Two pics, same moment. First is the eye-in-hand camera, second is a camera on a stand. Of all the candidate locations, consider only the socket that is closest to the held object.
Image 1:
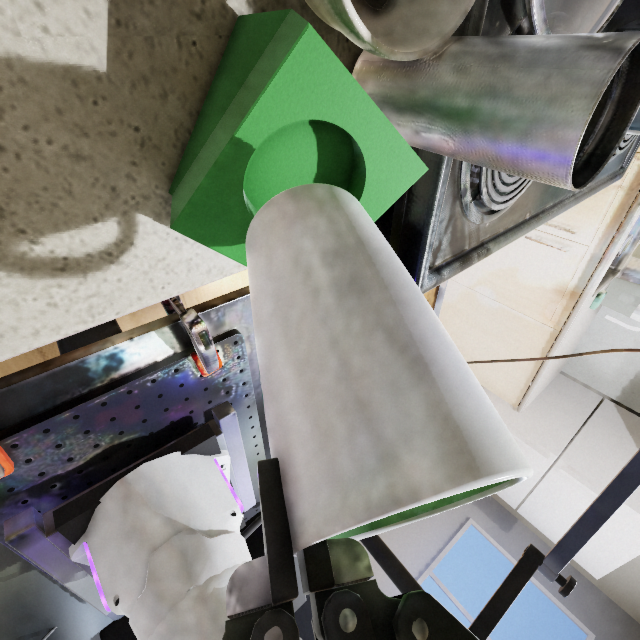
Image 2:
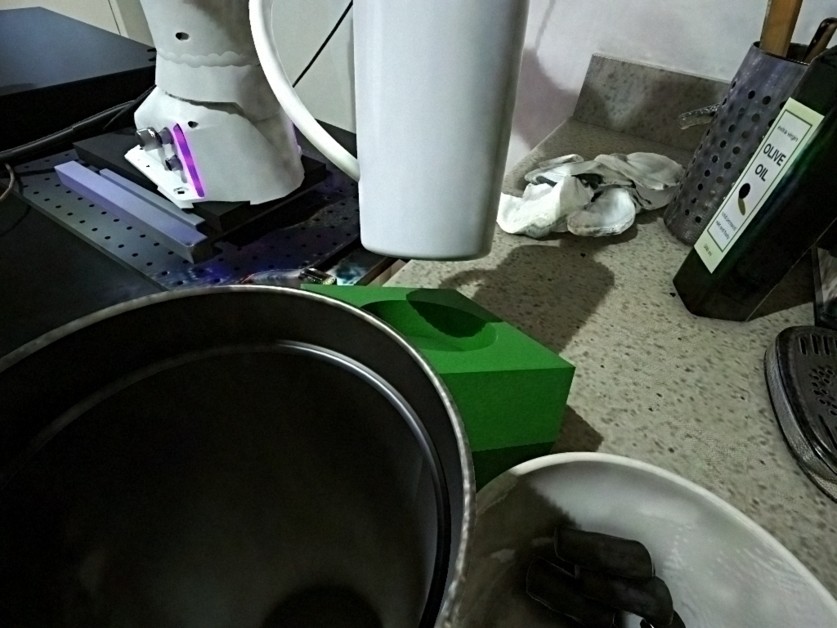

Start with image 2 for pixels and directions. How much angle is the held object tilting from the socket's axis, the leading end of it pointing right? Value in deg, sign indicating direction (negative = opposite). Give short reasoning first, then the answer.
Leading end at x=425, y=250
50 mm back along its center line: x=432, y=155
If it were straight, that would be at x=439, y=155
The difference has a component of 7.2 px left
At about 1.92 px/mm, that's 7.2 / 1.92 = 3.8 mm
Its tail end leans asin(3.8 / 50) = 4° that way, so its leading end points right
Answer: 4
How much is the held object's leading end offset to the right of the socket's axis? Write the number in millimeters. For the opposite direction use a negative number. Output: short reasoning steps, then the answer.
Leading end at x=425, y=250, socket at x=426, y=321
Gap along the axis ≈ 37.2 mm
Pushed straight in, it lands at x=416, y=314
Its miss has a component of 10.6 px left
Scale that way ≈ 1.76 px/mm
Offset = 10.6 / 1.76 = 6.0 mm
Answer: -6.0
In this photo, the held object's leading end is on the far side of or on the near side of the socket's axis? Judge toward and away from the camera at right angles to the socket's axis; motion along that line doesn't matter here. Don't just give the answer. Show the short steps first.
Image 2: leading end at x=425, y=250, socket at x=426, y=321
Image 1: leading end at x=306, y=237, socket at x=306, y=188
Let g be the gap along the axis, d the offset away from image 2's camera, and s the offset to the right in image 2
s ≈ -6.0 mm
In image 2 it looks 39.0 mm out along the axis: 0.95 g + 0.31 d = 39.0
In image 1 it looks -11.8 mm across the axis (right is positive): -1.0 d - 0.02 s = -11.8
Solving: g = 37.2 mm, d = 11.9 mm
Answer: Far side
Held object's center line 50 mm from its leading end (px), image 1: x=329, y=300
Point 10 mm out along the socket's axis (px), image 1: x=310, y=196
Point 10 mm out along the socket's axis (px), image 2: x=429, y=304
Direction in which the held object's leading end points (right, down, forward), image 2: [-0.06, 0.96, 0.29]
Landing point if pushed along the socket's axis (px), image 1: x=293, y=204
